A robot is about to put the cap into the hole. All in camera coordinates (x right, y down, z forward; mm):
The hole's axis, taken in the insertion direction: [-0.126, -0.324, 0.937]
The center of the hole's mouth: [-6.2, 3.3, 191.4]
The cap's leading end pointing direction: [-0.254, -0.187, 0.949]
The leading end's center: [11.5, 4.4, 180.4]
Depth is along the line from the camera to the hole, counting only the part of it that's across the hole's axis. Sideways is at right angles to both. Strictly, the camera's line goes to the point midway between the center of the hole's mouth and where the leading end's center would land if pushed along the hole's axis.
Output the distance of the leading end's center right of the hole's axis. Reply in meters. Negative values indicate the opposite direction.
0.016
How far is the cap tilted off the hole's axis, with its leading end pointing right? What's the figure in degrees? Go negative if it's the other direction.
-10
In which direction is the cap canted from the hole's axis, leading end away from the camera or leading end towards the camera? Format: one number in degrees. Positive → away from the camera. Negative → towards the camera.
5
